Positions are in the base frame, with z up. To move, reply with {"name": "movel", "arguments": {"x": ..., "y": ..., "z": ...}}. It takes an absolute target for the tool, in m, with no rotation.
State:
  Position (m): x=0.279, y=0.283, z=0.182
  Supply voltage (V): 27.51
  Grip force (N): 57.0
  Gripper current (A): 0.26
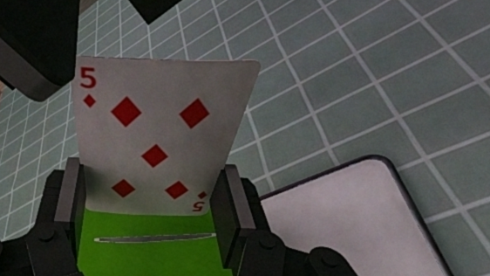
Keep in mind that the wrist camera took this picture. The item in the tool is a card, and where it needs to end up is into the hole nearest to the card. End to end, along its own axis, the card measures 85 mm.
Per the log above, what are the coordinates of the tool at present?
x=0.279, y=0.283, z=0.182
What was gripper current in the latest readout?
0.26 A
